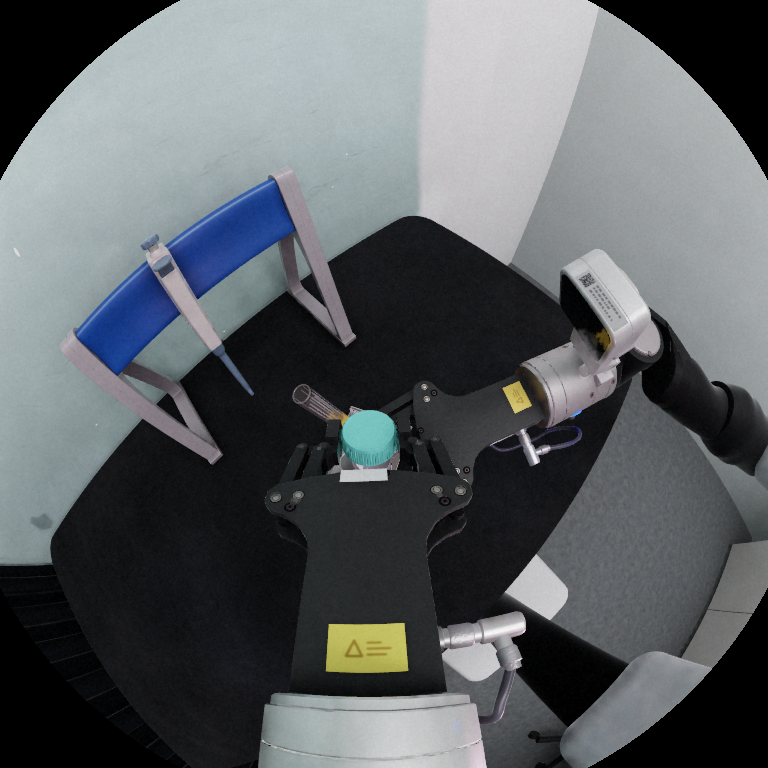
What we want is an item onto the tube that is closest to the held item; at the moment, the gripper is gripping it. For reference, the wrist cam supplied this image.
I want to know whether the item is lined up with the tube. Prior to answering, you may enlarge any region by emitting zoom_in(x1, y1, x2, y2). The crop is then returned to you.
zoom_in(320, 400, 420, 500)
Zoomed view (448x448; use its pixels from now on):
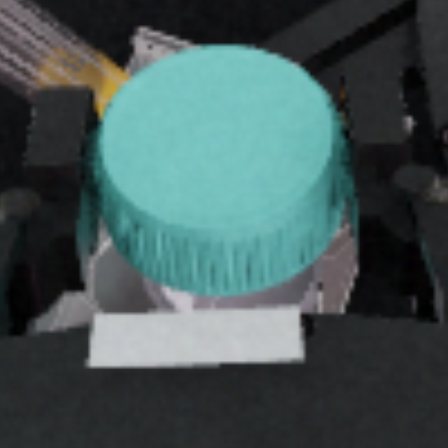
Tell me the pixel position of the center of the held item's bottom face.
[223, 193]
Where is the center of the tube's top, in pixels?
[231, 254]
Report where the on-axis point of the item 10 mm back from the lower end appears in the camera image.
[218, 149]
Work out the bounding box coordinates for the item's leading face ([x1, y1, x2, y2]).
[101, 99, 346, 297]
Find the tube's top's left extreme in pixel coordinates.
[138, 253]
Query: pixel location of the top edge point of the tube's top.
[232, 164]
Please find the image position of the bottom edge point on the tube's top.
[230, 346]
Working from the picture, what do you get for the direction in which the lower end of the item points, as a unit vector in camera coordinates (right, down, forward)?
[0.03, 0.73, 0.68]
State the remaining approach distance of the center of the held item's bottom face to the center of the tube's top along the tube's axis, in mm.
Can't tell exactly from nearly end-on: probably 3 to 25 mm. A look from the side would settle it.
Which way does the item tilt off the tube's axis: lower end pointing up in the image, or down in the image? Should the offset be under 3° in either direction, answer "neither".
down
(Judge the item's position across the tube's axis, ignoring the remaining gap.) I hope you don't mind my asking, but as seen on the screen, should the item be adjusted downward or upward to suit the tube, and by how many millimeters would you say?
Downward, 5.4 mm
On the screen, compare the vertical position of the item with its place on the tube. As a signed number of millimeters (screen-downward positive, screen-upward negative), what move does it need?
+5.4 mm
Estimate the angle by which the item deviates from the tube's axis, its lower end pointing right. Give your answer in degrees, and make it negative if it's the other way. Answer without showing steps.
2
